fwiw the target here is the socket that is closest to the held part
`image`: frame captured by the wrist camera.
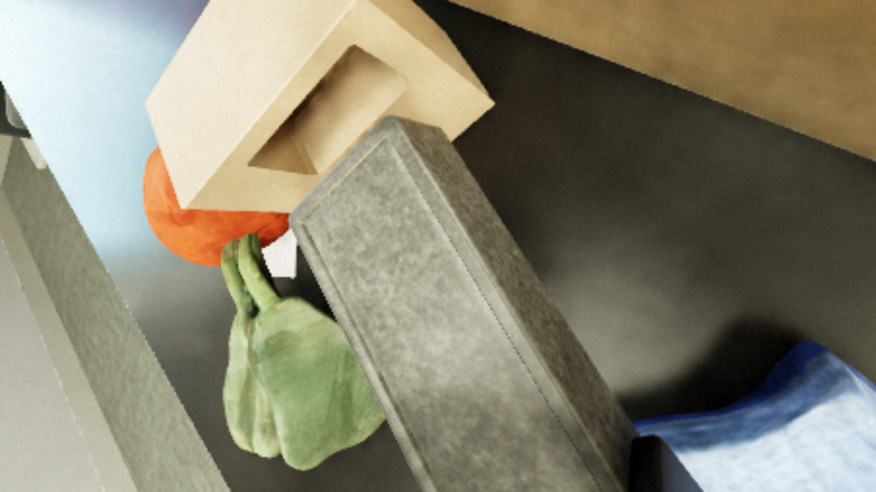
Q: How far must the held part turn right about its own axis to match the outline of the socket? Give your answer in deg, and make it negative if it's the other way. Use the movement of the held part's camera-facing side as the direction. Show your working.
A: Across its leading end, its midline runs from [318, 213] to [417, 117]
Matched to the socket, that would run from [315, 213] to [420, 118]
So it's rolled about 3° left
Answer: 3

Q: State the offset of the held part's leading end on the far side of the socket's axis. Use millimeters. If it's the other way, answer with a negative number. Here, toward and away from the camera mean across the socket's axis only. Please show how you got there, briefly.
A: Leading end at [363, 169], socket at [332, 122]
Gap along the axis ≈ 20.6 mm
Pushed straight in, it lands at [338, 122]
Its miss has a component of 2.7 px farther from the camera
Scale that way ≈ 1.84 px/mm
Offset = 2.7 / 1.84 = 1.5 mm
Answer: 1.5

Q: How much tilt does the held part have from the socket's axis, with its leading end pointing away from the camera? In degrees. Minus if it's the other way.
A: -4

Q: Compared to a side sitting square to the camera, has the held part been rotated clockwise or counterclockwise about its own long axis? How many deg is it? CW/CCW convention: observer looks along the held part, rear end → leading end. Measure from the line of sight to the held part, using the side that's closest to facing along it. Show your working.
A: Across its leading end, its midline runs from [318, 213] to [417, 117]
Square to the camera, that would run from [291, 208] to [431, 133]
So it's rolled about 34° counterclockwise
Answer: 34° counterclockwise

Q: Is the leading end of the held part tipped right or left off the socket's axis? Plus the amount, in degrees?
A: 2° left

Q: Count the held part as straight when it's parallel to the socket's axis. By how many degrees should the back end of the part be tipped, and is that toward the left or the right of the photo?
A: 2°, toward the left.

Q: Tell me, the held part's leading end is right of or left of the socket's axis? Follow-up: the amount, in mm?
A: 1.7 mm right

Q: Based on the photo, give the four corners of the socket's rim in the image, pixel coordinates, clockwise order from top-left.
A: [352, 42], [414, 81], [318, 176], [245, 165]

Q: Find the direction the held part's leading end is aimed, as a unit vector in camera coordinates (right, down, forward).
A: [-0.51, -0.83, 0.21]

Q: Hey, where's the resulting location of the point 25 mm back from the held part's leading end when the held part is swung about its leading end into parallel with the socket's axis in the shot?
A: [397, 234]
